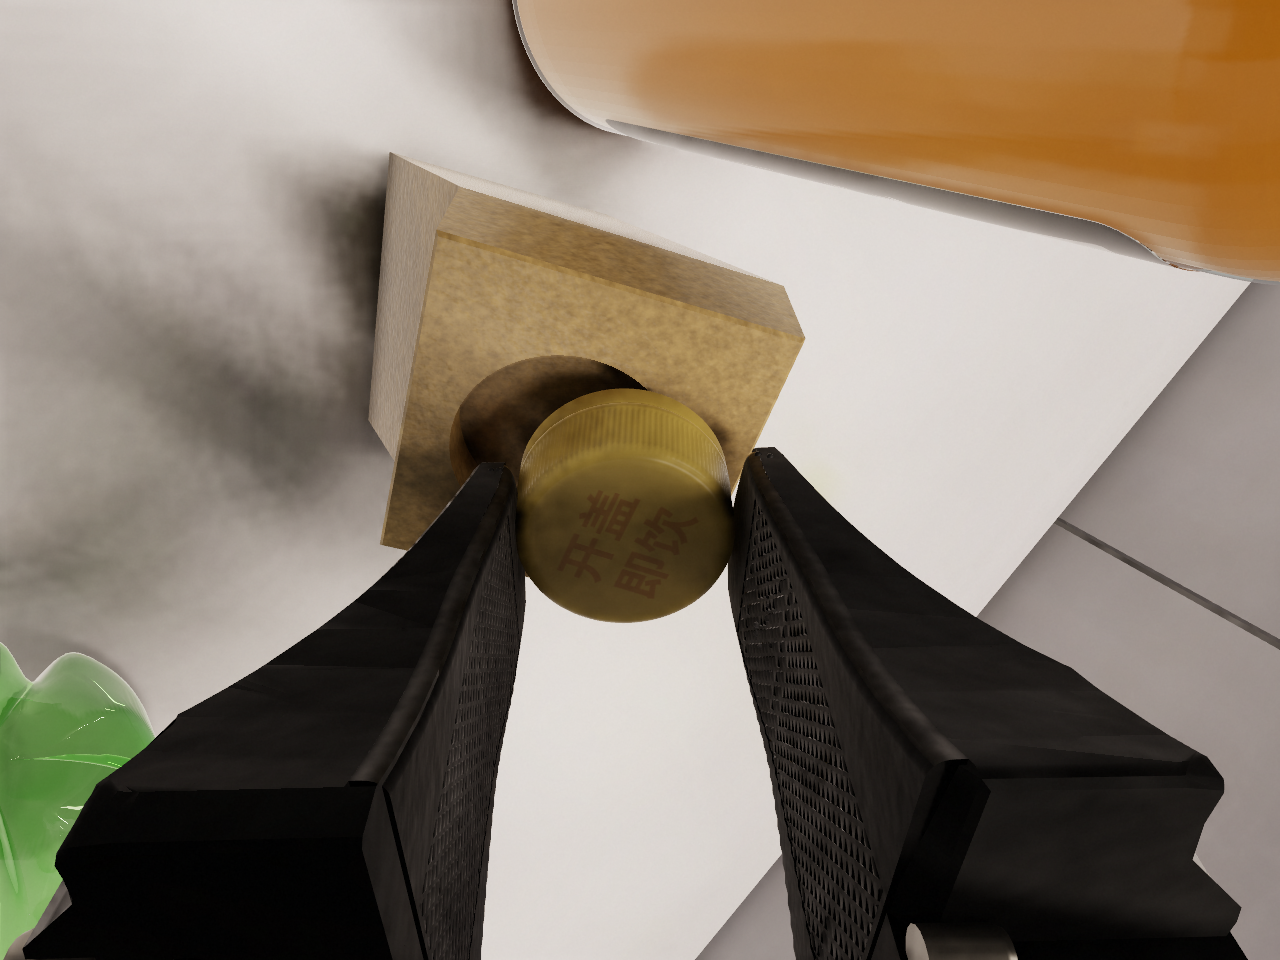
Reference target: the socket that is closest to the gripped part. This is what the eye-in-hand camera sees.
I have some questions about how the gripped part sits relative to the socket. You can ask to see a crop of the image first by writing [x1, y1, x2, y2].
[390, 220, 960, 790]
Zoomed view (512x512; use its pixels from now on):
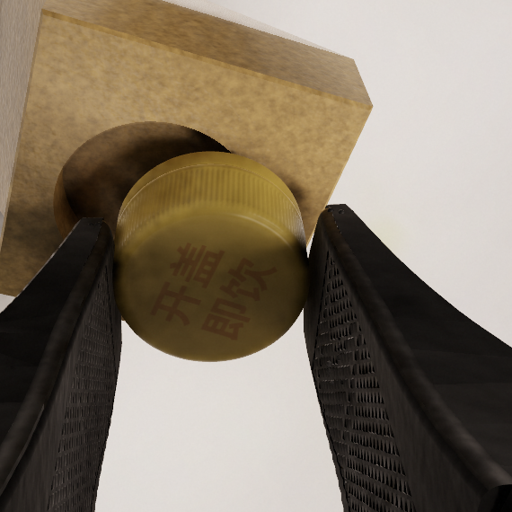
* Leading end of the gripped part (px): [209, 233]
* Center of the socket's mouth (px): [155, 212]
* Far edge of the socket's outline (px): [153, 291]
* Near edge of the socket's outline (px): [157, 121]
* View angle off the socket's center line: 34°
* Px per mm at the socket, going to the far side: 4.8
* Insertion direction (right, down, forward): [-0.02, -0.58, 0.82]
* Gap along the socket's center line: 4 mm
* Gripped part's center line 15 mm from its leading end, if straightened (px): [210, 289]
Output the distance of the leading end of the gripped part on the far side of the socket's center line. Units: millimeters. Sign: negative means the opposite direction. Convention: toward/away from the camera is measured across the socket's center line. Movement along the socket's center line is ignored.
1
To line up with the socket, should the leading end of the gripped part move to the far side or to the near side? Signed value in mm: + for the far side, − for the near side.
-1
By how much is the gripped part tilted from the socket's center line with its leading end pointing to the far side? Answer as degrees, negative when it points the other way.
2
